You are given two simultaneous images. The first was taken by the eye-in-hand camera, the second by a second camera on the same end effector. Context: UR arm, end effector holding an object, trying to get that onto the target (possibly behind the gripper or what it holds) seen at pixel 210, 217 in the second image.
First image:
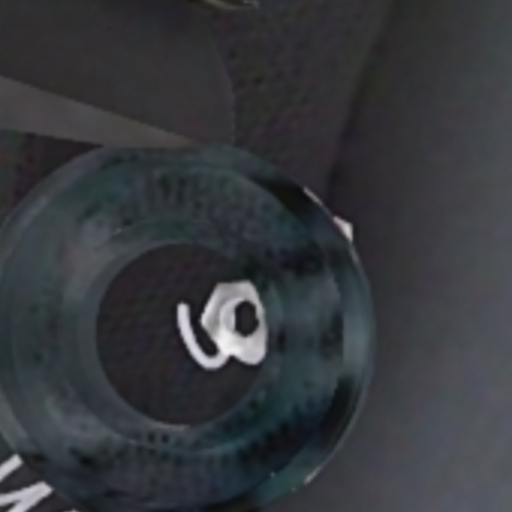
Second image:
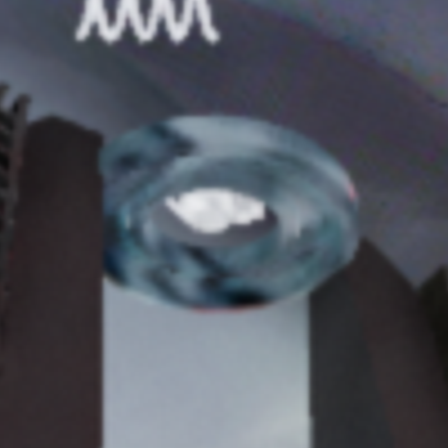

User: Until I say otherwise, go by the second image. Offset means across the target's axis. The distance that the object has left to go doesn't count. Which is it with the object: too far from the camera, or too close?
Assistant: Too close to the camera, 6.0 mm.
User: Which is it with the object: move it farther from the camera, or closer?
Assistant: Move it farther from the camera, 6.0 mm.
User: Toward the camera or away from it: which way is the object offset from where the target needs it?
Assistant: Toward
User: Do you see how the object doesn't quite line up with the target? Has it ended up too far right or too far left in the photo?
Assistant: It's ended up too far right.
